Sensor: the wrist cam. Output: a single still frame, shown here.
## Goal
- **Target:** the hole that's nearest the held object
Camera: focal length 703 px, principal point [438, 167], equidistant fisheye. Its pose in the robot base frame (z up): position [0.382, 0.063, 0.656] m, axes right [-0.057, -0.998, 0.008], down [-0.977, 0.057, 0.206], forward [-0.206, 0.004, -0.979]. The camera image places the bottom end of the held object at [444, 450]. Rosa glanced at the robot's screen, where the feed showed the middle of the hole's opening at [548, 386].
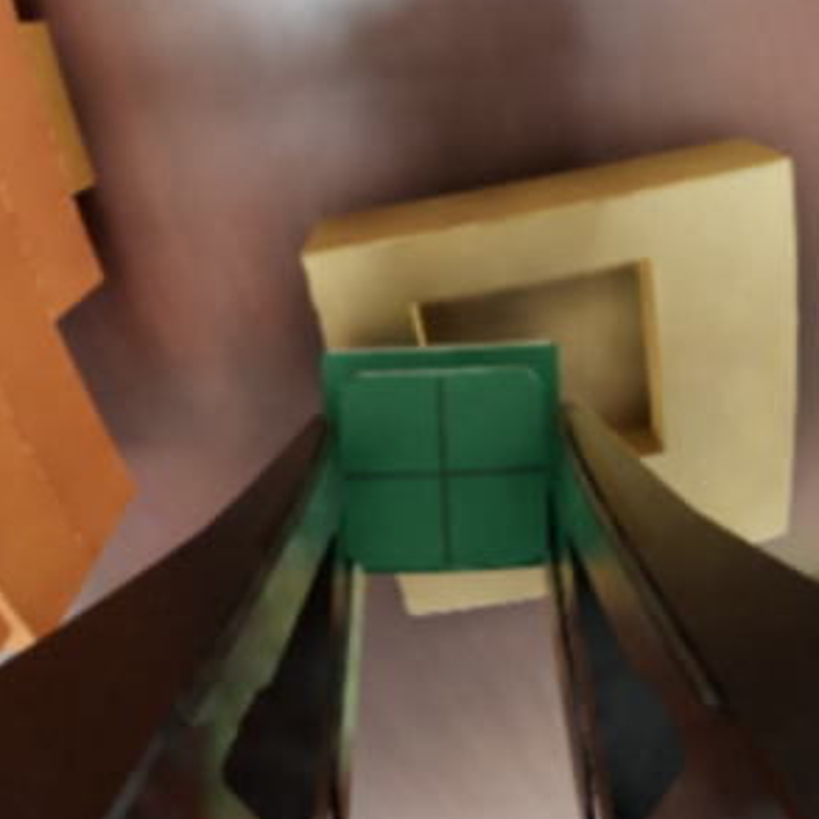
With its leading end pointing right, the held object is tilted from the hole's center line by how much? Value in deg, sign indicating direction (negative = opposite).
-2
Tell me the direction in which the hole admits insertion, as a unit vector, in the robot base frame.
[0.00, 0.00, -1.00]
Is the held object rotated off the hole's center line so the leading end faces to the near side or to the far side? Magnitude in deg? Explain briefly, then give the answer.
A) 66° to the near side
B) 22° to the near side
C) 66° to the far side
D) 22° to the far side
Leading end at [444, 450]
10 mm back along its center line: [444, 466]
If it were straight, that would be at [445, 492]
The difference has a component of 22.5 px to the near side
At about 5.88 px/mm, that's 22.5 / 5.88 = 3.8 mm
Its tail end leans asin(3.8 / 10) = 22° that way, so its leading end points to the far side
Answer: D
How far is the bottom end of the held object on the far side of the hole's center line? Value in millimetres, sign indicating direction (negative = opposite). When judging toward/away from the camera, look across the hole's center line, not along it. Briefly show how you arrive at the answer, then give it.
Leading end at [444, 450], hole at [548, 386]
Gap along the axis ≈ 10.8 mm
Pushed straight in, it lands at [443, 412]
Its miss has a component of 8.4 px to the far side
Scale that way ≈ 5.33 px/mm
Offset = 8.4 / 5.33 = 1.6 mm
Answer: 1.6
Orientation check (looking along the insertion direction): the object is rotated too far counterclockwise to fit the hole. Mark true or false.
False
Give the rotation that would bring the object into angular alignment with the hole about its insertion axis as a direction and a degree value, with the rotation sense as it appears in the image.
anticlockwise 8 deg
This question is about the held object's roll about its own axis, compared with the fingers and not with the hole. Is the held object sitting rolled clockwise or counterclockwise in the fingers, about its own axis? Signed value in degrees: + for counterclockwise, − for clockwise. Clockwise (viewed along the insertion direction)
-1
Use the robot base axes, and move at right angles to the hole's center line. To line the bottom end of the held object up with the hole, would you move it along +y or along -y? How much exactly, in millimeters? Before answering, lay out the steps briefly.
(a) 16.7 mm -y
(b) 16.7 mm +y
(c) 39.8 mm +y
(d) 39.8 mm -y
Move right ≈ 17.0 mm, along [0.11, -0.99, 0.00]
Move to the far side ≈ -1.6 mm, along [-0.99, -0.11, 0.00]
y: 17.0 × -0.99 + -1.6 × -0.11 = -16.7 mm
Answer: a
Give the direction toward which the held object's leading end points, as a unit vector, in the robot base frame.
[-0.39, 0.00, -0.92]
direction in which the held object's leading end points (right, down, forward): [0.02, 0.19, 0.98]
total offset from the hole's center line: 17.1 mm
